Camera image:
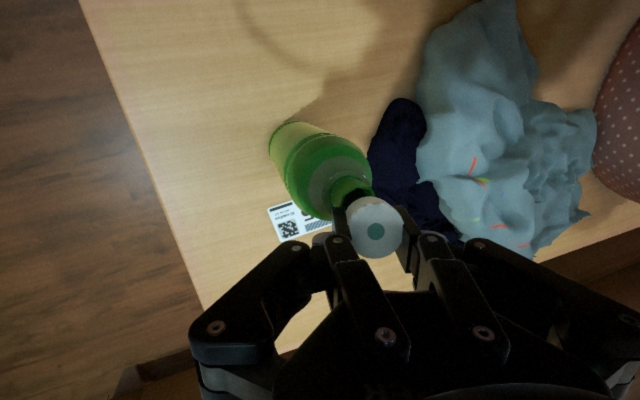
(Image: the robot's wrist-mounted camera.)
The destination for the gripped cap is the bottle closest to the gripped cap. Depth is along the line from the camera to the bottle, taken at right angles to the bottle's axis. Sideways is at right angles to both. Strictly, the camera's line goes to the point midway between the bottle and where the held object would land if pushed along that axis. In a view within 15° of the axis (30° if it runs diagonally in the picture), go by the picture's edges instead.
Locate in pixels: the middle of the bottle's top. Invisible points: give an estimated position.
(358, 204)
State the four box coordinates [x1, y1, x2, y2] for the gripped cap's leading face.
[342, 196, 394, 246]
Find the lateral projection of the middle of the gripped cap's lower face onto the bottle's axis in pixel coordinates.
(363, 209)
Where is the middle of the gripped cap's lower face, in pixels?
(368, 221)
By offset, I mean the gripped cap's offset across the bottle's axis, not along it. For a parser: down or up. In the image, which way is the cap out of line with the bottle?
down
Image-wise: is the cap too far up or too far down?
Too far down
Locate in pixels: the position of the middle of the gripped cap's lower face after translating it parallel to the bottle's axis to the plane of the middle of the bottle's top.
(363, 216)
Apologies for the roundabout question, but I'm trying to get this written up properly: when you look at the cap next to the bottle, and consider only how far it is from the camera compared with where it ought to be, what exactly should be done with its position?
Move it closer to the camera
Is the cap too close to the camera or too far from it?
Too far
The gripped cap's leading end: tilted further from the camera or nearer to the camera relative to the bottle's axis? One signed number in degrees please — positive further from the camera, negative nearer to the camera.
+17
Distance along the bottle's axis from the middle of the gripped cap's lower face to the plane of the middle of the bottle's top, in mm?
7.1 mm
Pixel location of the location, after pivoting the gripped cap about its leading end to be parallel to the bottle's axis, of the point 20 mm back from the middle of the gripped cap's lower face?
(384, 236)
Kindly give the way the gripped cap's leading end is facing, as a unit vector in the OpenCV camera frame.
[-0.02, -0.18, 0.98]
